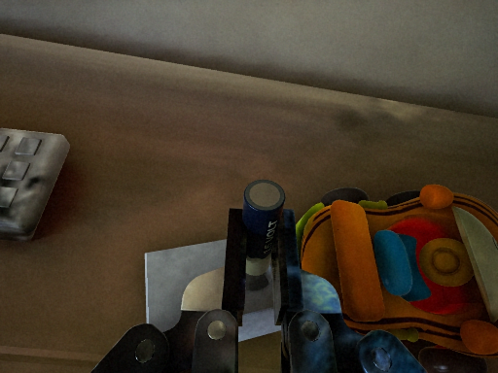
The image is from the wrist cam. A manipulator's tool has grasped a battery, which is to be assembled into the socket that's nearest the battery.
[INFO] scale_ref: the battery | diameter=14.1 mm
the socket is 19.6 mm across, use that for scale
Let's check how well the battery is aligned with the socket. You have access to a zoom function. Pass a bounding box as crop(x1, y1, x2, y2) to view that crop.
crop(180, 160, 340, 320)
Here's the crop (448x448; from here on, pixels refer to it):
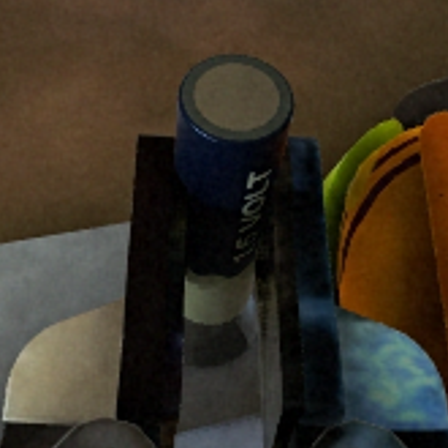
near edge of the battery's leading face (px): (202, 327)
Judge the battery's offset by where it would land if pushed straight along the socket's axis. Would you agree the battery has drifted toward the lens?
No
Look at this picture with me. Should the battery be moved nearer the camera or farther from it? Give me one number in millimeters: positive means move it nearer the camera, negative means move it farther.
+3.3 mm
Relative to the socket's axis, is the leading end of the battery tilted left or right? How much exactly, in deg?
0°
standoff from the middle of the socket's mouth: 2.8 mm
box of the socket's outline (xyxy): [140, 265, 258, 367]
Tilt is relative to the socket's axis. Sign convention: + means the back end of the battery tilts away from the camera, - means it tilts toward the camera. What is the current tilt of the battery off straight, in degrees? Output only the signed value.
-11
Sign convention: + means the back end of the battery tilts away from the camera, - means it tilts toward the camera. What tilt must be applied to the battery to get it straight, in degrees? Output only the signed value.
+11
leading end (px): (208, 287)
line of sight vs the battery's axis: 26°
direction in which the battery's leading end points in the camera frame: [-0.05, 0.65, 0.76]
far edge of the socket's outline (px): (206, 266)
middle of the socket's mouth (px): (199, 313)
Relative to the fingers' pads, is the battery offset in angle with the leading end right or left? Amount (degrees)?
0°
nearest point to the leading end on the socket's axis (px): (201, 303)
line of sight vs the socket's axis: 36°
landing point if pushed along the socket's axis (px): (207, 298)
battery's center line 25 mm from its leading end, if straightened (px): (224, 182)
